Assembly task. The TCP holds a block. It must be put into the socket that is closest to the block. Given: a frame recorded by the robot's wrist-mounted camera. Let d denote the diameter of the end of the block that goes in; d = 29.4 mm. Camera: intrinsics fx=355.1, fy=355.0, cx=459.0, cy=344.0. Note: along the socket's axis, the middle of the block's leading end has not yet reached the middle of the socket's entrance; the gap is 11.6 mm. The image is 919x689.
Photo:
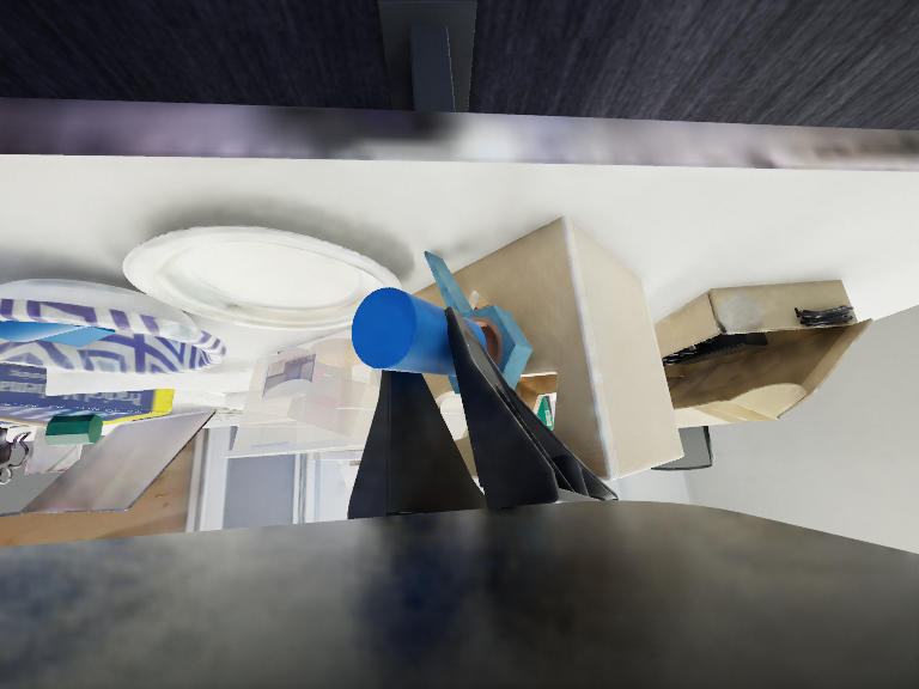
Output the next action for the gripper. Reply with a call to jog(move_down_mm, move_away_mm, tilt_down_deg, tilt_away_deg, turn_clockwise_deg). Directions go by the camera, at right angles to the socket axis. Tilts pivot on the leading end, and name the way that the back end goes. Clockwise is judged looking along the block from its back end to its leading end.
jog(0.0, 0.0, 0, 13, 0)
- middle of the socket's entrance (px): (473, 350)
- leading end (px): (459, 347)
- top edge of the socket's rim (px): (480, 321)
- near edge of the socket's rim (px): (497, 356)
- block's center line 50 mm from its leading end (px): (399, 331)
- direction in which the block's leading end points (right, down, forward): [0.45, 0.12, 0.88]
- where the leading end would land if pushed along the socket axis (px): (473, 350)
